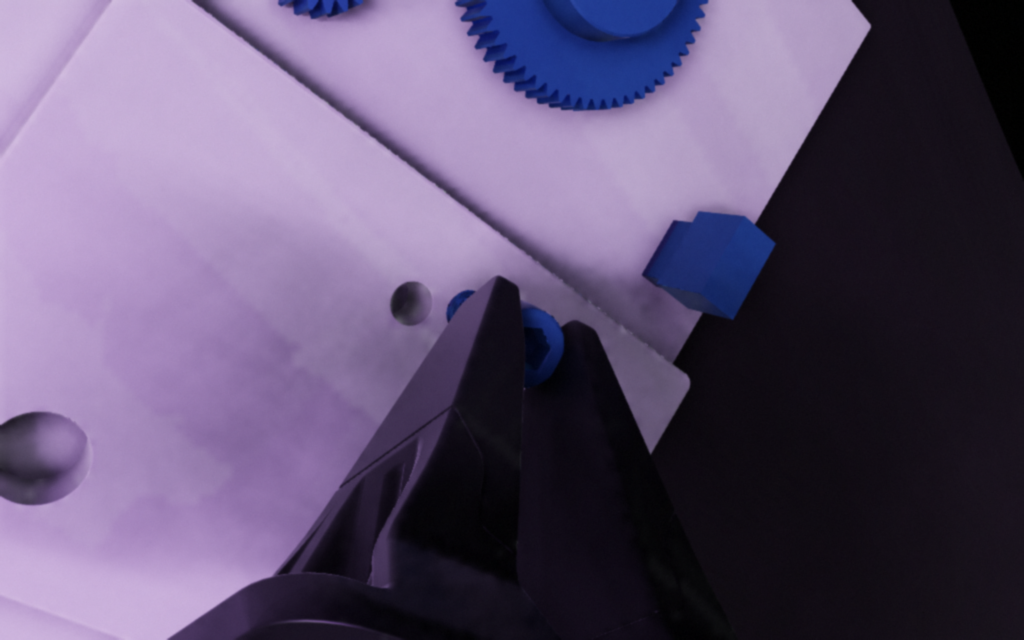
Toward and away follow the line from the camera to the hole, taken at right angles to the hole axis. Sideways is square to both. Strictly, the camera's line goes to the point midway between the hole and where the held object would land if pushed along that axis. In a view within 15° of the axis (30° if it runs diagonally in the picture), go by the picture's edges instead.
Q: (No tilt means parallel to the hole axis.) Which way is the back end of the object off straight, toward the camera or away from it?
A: Toward the camera, by 4°.
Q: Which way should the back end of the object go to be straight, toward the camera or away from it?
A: Away from the camera, by 4°.
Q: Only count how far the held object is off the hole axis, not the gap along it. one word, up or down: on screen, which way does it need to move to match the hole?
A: down
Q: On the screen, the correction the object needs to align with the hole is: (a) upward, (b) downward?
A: (b) downward
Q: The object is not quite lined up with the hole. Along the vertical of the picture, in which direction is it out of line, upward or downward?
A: Upward
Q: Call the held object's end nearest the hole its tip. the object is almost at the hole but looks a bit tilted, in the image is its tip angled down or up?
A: its tip is angled up.
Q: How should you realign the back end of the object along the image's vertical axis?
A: Tilt it up
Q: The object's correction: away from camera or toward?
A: Toward the camera.
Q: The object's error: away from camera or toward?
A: Away from the camera.
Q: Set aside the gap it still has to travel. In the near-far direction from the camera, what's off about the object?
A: It's too far from the camera.
